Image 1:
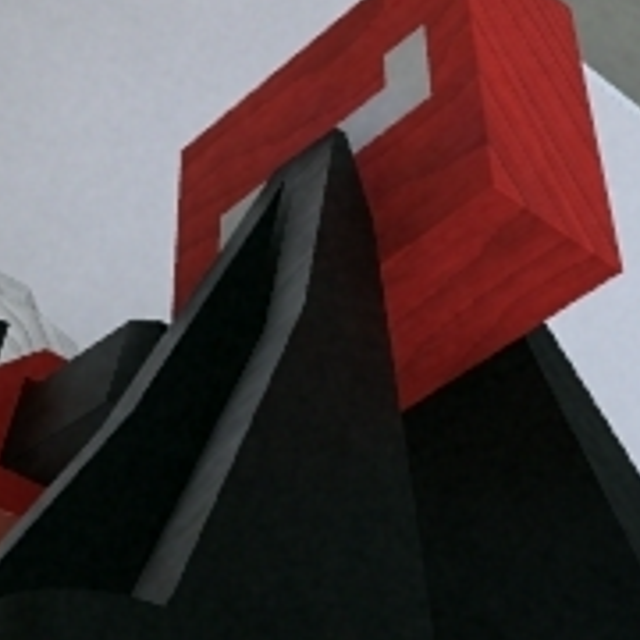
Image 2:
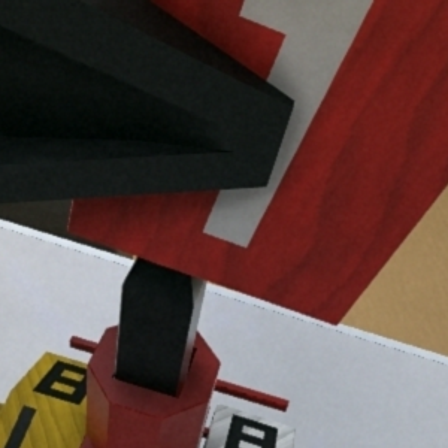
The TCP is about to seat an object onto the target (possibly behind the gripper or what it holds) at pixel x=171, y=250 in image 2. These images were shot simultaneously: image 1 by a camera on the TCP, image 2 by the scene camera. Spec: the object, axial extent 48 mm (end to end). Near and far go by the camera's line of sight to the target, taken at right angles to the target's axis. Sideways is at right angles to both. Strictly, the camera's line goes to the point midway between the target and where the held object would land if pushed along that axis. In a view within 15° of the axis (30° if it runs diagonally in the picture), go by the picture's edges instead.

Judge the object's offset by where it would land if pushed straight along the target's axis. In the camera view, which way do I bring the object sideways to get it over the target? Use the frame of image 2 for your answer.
To the left
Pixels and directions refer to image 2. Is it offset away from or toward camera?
Toward
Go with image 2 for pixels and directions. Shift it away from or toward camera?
Away
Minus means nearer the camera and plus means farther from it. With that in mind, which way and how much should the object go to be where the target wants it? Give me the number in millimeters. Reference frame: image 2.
+2 mm
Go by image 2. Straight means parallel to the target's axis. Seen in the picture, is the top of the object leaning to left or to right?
right
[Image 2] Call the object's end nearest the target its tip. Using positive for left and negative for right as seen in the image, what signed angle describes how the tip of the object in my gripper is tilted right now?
9.0°
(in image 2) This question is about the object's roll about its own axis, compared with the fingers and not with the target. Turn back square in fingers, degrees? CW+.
+1.6°
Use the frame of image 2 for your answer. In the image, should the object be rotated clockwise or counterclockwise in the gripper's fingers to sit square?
clockwise
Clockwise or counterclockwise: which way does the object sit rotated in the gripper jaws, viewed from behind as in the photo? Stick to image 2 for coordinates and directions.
Counterclockwise
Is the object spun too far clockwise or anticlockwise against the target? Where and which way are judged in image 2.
anticlockwise
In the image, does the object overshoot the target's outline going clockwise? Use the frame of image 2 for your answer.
No.
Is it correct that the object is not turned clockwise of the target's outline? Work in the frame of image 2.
Yes
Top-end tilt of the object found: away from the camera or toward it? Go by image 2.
The top end is tilted 4.4° toward the camera.
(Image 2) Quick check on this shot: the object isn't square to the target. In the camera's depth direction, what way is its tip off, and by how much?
Away from the camera, 4.4°
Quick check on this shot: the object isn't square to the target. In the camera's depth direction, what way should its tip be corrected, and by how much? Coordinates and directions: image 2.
Toward the camera, 4.4°
